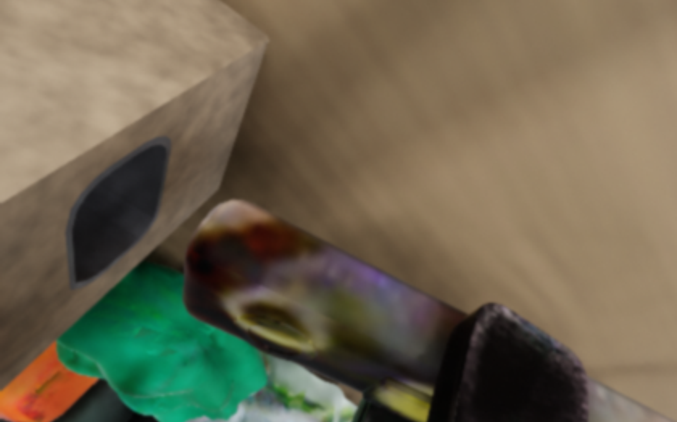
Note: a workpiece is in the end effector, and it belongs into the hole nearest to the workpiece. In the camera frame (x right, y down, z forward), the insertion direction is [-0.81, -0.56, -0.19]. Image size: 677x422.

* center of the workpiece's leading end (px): (196, 250)
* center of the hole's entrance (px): (121, 216)
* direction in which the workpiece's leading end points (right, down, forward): [-0.86, -0.46, -0.20]
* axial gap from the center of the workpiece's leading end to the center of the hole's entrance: 16.5 mm
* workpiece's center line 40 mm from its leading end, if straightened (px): (396, 373)
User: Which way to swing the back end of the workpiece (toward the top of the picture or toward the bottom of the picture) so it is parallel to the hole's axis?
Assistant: down
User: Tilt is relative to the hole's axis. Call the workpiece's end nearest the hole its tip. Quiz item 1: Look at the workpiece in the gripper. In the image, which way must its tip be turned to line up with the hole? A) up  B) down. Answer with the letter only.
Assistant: A
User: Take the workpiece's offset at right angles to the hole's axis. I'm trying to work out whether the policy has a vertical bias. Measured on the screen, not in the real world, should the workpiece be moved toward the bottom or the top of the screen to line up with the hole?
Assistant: Bottom
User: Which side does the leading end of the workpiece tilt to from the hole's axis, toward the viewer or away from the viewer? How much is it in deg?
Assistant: away, 1°
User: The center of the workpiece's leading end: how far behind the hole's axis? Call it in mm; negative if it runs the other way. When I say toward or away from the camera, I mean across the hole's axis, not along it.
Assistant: -13.0
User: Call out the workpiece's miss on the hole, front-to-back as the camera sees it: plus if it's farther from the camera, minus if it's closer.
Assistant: -13.0 mm
